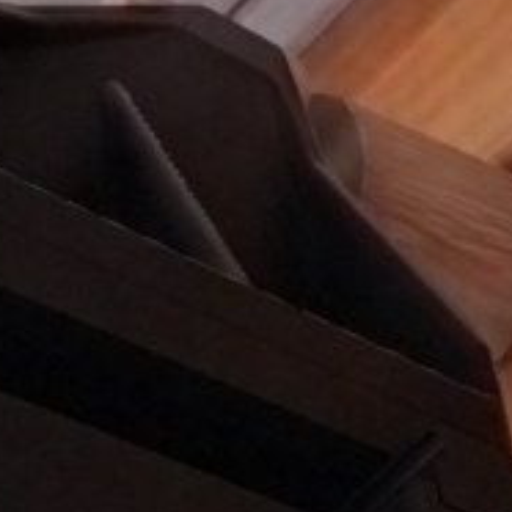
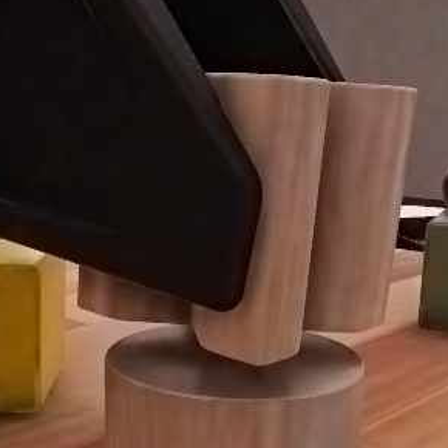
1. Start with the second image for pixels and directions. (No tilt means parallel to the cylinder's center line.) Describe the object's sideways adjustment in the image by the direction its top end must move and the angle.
Left, 3°

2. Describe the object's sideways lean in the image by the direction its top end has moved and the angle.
Right, 3°
